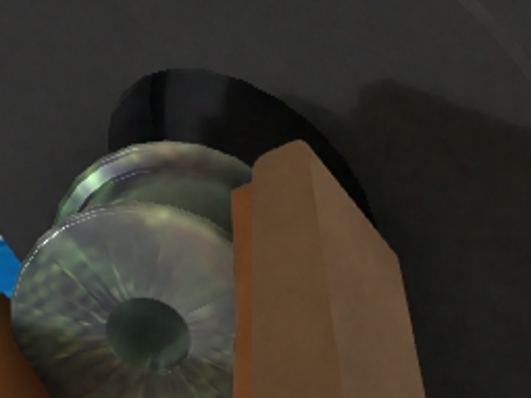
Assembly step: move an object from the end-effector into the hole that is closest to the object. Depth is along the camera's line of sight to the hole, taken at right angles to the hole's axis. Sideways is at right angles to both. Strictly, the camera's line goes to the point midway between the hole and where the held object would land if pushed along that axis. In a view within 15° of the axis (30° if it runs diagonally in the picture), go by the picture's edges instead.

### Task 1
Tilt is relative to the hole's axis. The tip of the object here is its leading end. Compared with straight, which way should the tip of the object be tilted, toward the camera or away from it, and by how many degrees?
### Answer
Toward the camera, 23.1°
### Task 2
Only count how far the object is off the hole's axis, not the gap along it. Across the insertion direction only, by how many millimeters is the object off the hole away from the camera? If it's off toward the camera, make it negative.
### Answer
-0.7 mm
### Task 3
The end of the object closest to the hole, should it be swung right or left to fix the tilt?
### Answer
It should be swung right.
